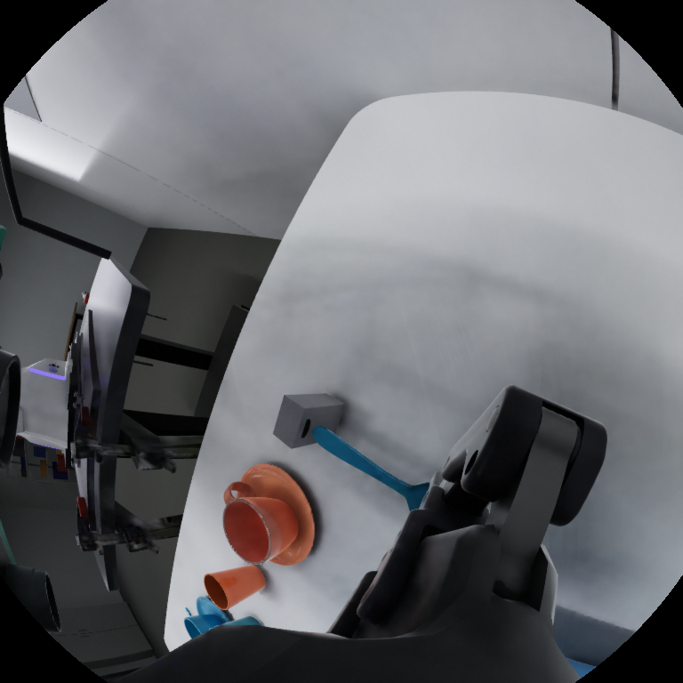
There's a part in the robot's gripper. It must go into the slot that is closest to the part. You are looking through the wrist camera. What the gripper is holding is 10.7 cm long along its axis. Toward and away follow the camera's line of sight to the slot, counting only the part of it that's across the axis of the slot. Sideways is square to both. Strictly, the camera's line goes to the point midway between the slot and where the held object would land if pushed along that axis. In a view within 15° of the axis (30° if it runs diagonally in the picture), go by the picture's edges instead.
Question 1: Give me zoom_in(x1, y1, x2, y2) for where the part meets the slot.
zoom_in(300, 400, 400, 500)
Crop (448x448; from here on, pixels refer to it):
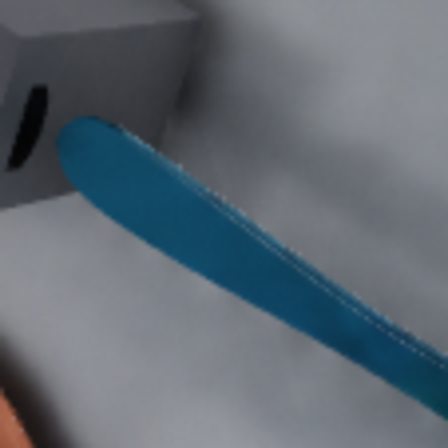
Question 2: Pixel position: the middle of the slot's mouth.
(30, 128)
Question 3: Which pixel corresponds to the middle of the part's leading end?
(63, 133)
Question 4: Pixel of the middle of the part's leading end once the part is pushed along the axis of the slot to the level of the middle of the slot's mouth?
(46, 121)
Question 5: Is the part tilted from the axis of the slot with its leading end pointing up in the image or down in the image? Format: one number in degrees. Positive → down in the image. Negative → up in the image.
0
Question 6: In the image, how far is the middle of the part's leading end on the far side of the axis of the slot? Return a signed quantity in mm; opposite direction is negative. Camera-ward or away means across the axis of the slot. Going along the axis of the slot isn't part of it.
2.5
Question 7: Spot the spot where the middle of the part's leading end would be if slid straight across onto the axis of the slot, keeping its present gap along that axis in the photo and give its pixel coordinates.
(47, 139)
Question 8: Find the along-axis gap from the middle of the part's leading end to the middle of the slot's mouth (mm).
3.6 mm
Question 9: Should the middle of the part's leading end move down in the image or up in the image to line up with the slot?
Down
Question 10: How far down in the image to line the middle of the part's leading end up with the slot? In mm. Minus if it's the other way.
2.1
